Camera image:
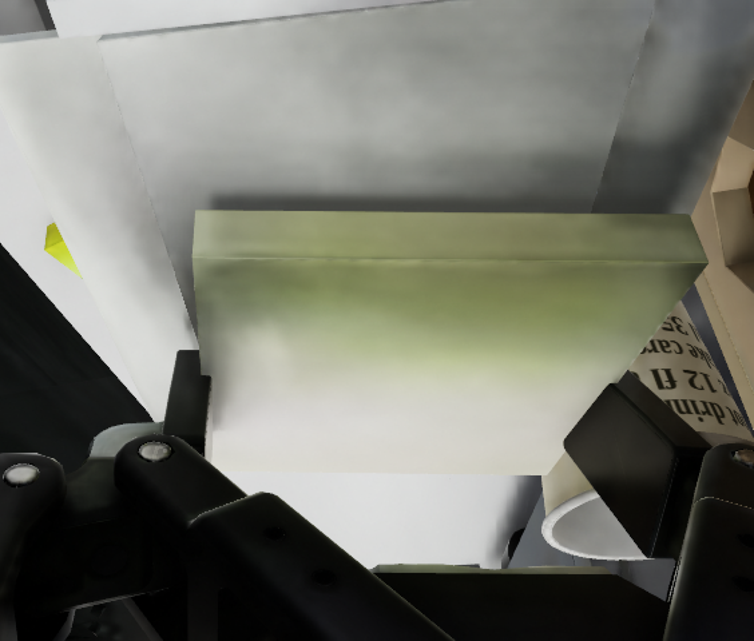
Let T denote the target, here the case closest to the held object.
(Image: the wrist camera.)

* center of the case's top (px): (387, 273)
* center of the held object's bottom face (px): (400, 345)
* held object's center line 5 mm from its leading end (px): (403, 367)
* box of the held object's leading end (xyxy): [192, 209, 689, 436]
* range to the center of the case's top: 14.7 cm
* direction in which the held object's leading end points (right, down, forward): [0.02, -0.82, 0.58]

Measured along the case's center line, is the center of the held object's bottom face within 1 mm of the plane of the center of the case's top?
no
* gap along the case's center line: 4.8 mm
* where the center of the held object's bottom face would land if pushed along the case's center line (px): (398, 325)
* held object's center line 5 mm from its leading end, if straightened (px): (403, 367)

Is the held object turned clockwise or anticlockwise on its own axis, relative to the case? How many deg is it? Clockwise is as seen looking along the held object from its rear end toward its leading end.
clockwise, 7.9°

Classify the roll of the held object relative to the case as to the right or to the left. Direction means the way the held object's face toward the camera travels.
right

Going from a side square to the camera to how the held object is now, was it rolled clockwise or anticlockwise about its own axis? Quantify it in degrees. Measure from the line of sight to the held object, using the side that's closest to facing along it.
clockwise, 12.8°

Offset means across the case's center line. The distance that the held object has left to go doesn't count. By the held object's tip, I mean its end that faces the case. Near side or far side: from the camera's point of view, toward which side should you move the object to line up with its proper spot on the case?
Near side

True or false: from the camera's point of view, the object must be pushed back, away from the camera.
False

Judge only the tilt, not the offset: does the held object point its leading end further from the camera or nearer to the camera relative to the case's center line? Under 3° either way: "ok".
ok

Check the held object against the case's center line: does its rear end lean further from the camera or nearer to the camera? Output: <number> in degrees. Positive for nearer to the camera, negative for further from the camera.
-0.3
